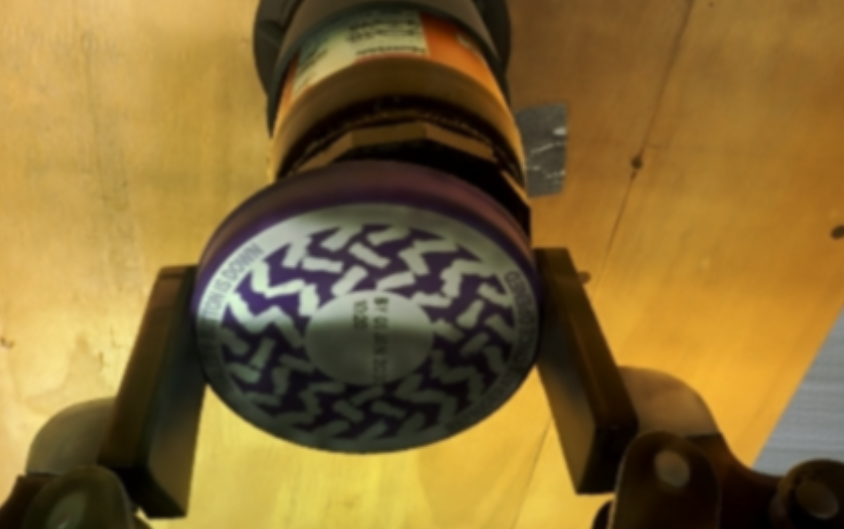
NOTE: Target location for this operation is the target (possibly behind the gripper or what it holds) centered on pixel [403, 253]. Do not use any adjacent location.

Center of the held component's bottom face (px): [368, 305]
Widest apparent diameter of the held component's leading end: 344 px
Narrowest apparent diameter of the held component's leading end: 260 px
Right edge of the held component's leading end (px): [539, 294]
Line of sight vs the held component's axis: 44°
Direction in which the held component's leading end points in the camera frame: [-0.04, -0.48, 0.88]
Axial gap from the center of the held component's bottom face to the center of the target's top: 0.021 m
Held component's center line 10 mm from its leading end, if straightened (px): [369, 344]
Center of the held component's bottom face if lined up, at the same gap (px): [410, 320]
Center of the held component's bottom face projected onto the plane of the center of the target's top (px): [367, 239]

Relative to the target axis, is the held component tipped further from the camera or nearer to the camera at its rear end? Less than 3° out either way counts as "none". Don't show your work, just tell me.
none

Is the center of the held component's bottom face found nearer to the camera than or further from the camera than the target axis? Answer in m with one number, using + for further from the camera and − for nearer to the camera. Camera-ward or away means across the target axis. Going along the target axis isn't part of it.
-0.005

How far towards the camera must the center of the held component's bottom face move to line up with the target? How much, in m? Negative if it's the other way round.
-0.005
